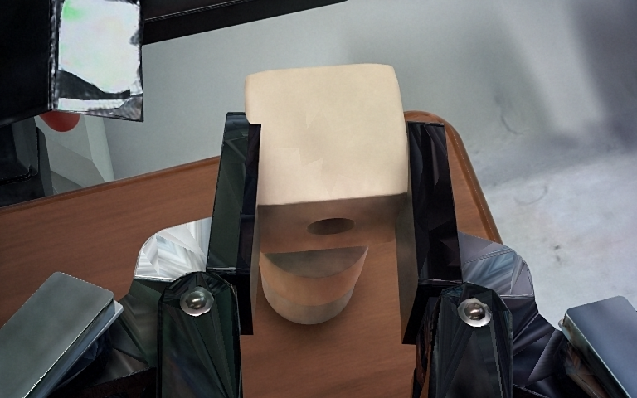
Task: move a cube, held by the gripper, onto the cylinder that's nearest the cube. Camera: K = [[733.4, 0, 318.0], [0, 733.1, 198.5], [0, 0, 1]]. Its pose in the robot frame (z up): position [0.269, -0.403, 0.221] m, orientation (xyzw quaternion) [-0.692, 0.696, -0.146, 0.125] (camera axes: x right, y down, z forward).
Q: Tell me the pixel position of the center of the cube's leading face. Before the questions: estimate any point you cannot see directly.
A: (321, 190)
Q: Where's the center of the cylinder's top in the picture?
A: (313, 217)
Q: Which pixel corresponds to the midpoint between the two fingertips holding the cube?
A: (333, 148)
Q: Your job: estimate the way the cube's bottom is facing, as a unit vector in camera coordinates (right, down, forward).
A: [-0.03, 0.36, 0.93]
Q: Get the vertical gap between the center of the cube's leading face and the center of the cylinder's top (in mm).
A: 11
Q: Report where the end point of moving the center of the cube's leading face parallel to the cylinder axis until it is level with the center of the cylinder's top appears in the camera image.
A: (320, 207)
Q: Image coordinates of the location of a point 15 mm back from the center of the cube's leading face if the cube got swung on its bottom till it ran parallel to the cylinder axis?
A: (323, 161)
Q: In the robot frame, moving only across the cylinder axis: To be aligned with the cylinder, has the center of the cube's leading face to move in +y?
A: yes
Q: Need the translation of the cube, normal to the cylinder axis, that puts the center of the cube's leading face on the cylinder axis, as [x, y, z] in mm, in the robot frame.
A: [-2.5, 1.7, 0.0]
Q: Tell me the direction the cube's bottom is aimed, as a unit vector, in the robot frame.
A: [0.02, 0.00, -1.00]
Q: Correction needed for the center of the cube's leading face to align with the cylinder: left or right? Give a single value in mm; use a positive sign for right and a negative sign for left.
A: -1
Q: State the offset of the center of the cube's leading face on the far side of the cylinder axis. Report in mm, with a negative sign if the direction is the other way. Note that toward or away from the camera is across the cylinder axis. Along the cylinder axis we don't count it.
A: 3
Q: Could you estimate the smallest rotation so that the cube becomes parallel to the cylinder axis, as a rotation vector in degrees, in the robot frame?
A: [0, 1, 0]
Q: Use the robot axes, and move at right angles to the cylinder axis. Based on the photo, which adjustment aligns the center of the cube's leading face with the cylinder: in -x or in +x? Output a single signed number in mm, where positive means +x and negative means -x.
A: -3
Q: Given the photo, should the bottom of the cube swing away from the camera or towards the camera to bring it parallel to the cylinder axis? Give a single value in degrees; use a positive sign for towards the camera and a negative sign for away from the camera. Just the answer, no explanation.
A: 1
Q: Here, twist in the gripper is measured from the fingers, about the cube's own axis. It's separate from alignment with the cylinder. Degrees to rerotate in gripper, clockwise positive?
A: +8°
